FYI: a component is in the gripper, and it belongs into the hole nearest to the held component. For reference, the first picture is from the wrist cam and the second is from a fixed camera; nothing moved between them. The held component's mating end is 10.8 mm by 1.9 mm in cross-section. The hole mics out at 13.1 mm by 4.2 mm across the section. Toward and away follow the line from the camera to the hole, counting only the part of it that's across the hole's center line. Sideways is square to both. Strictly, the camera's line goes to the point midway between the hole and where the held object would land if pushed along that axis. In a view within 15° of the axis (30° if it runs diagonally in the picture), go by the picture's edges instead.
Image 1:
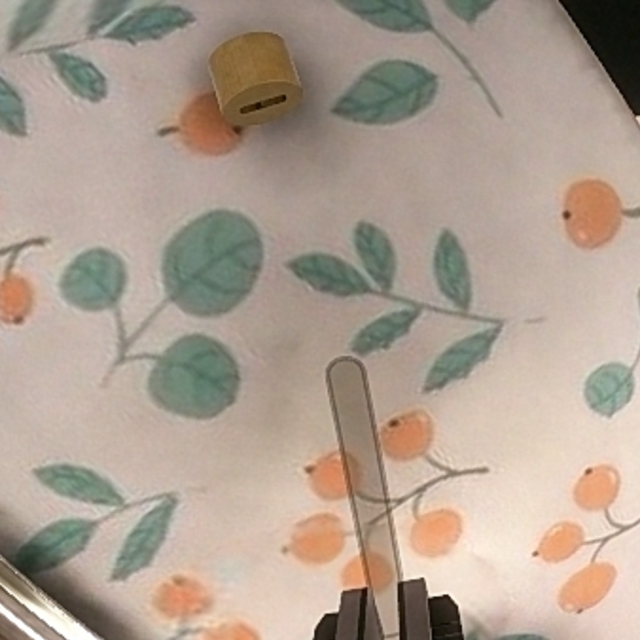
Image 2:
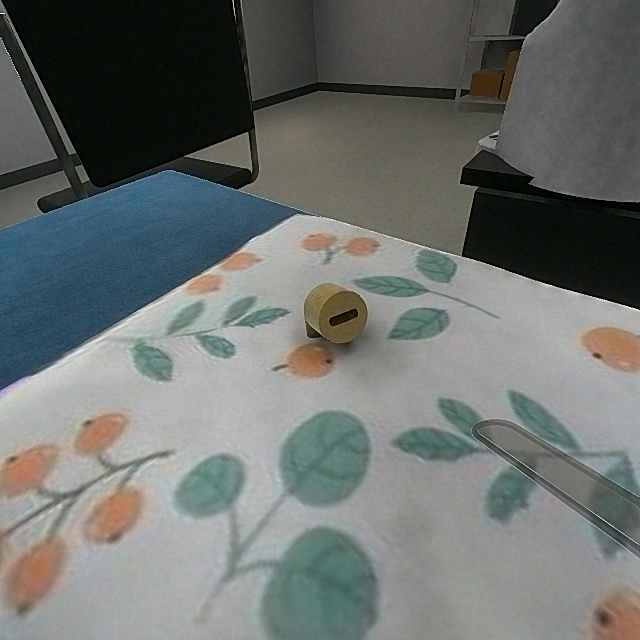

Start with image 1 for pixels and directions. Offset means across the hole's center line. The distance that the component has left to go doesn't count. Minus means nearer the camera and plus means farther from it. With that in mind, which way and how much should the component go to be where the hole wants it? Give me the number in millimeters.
-6.6 mm

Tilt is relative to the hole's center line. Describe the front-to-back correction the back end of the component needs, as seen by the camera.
Leaning away from the camera

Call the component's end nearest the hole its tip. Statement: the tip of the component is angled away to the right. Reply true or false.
true

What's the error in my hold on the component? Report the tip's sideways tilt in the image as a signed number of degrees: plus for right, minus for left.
6°

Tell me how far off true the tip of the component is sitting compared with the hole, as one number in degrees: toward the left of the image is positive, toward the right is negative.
-6°
